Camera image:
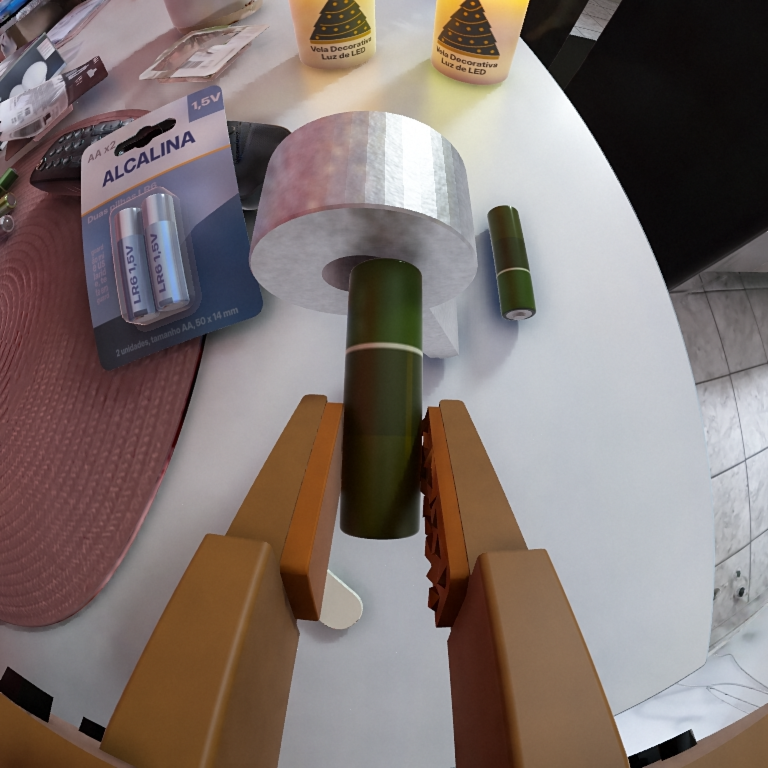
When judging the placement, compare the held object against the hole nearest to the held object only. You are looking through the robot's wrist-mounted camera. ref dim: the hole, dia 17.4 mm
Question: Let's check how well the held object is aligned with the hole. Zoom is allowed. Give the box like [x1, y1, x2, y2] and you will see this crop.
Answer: [220, 210, 620, 610]
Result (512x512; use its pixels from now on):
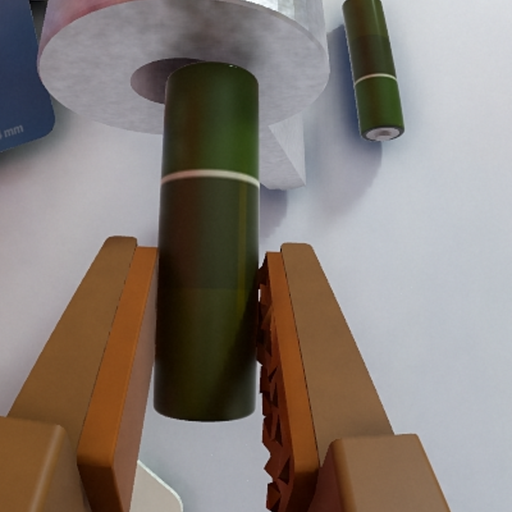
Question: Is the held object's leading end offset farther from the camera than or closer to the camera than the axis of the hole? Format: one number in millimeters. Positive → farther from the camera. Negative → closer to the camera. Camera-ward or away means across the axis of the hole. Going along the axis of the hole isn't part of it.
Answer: -5.4
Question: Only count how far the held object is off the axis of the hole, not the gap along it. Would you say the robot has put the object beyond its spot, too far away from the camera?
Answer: No
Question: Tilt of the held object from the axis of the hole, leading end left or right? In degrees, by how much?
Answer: Right, 1°
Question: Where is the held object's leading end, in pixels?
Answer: x=212, y=73
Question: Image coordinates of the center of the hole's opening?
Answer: x=182, y=84
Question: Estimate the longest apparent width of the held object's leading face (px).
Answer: 85 px
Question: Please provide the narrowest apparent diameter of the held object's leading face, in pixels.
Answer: 40 px
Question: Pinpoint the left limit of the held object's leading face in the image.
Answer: x=170, y=72
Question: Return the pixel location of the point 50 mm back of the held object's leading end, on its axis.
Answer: x=204, y=412
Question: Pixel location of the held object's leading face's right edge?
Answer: x=255, y=75
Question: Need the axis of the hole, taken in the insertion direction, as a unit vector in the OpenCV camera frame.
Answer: [0.01, -0.98, 0.20]
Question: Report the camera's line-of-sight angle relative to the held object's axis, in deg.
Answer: 62°
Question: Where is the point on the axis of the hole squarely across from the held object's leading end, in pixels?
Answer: x=182, y=88
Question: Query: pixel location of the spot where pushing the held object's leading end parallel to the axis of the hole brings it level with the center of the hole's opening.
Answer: x=212, y=69
